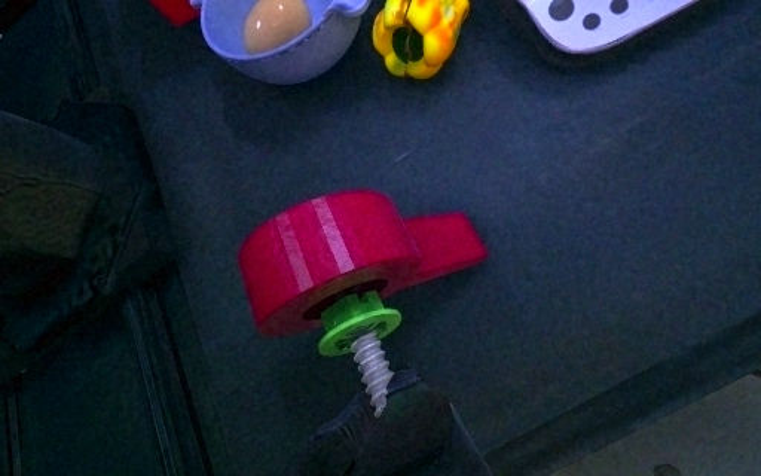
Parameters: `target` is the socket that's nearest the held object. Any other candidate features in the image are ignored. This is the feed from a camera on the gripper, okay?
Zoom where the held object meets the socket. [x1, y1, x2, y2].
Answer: [240, 230, 420, 410]
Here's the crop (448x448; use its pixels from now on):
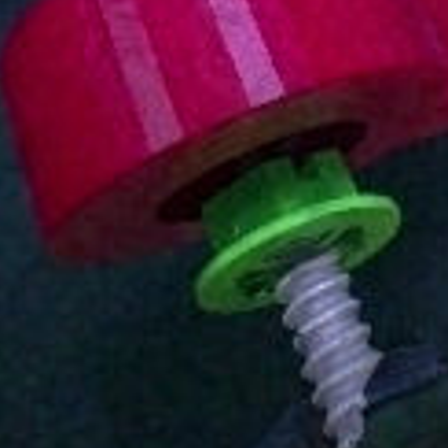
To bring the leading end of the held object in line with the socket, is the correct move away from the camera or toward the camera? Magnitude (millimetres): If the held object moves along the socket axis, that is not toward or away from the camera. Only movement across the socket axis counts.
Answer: Can't tell exactly from this view: probably between 11.0 mm toward and 1.0 mm away. A closer look or another angle would help.
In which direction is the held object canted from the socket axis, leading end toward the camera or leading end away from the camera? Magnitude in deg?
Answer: away, 10°
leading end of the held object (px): (275, 190)
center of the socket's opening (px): (265, 174)
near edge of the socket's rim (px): (254, 147)
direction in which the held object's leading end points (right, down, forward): [-0.39, -0.77, 0.50]
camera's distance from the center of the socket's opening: 13.7 cm
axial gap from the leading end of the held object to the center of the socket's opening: 2.9 mm
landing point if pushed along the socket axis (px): (269, 174)
